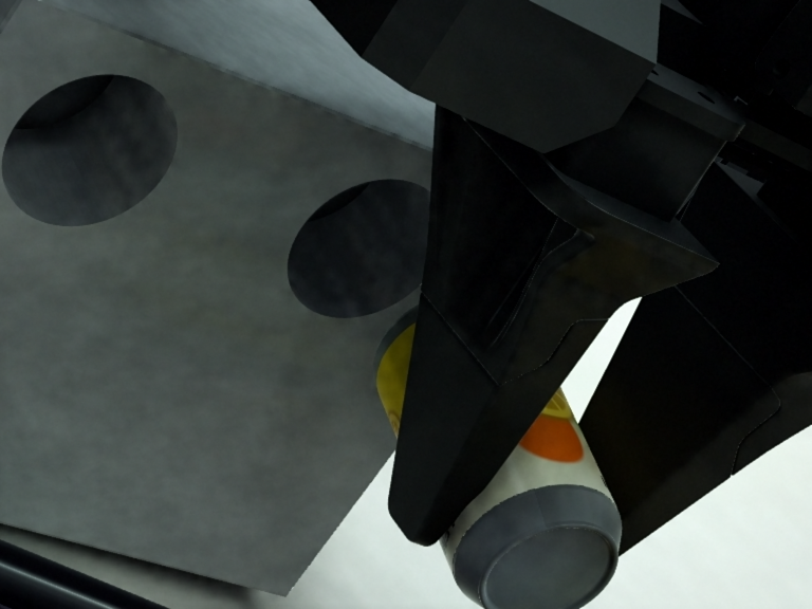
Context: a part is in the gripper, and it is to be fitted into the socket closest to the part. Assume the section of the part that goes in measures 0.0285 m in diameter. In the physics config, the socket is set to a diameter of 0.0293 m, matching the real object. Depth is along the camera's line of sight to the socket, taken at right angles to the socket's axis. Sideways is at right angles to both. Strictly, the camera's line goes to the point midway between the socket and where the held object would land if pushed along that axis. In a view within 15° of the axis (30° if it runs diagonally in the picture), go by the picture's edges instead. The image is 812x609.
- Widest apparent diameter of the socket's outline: 172 px
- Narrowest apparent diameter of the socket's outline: 123 px
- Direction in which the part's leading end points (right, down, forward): [-0.28, -0.68, 0.68]
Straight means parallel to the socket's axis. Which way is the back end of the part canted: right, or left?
It's canted left.
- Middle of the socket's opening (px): (367, 249)
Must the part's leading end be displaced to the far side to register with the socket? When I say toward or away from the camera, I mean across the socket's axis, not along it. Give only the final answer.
No
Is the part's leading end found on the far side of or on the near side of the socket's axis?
Far side
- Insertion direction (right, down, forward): [-0.37, -0.60, 0.71]
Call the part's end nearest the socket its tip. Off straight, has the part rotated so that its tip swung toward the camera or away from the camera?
Toward the camera
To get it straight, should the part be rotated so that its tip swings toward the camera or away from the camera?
Away from the camera
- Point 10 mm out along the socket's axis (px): (389, 284)
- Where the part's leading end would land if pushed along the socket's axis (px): (412, 287)
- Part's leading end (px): (450, 347)
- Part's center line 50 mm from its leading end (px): (542, 564)
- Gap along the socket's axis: 17 mm
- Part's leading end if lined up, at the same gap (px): (404, 310)
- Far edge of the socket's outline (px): (399, 301)
